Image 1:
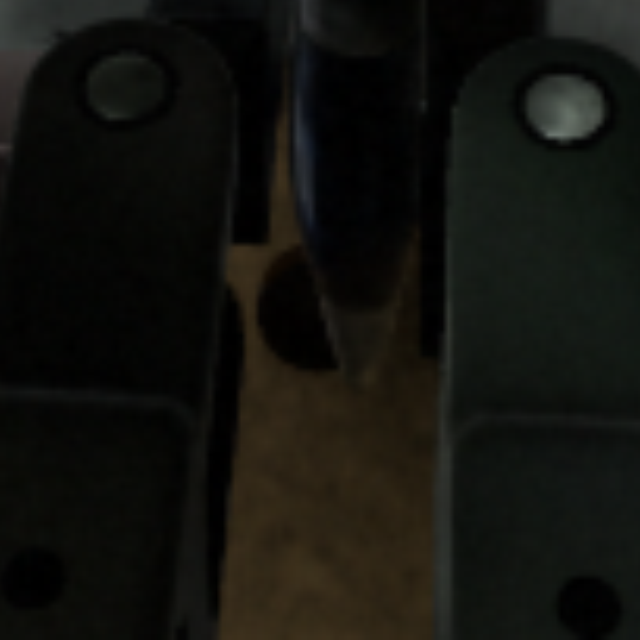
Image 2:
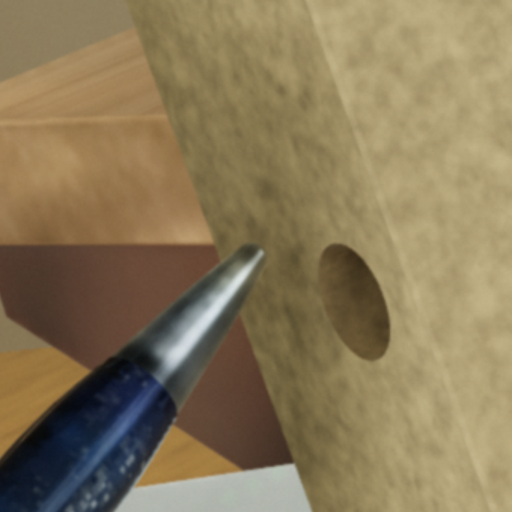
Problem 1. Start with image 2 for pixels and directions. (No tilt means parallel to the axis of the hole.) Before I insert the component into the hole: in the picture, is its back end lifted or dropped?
Dropped
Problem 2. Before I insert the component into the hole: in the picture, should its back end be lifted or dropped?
Lifted
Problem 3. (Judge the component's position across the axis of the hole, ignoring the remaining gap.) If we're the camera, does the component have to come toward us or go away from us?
toward us
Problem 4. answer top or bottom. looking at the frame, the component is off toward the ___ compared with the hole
top
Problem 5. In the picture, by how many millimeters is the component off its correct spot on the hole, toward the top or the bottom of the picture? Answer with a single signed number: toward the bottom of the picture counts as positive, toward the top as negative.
-7.9 mm
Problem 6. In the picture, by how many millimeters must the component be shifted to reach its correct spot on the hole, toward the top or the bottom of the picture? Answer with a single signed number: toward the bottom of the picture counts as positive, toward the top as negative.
+7.9 mm
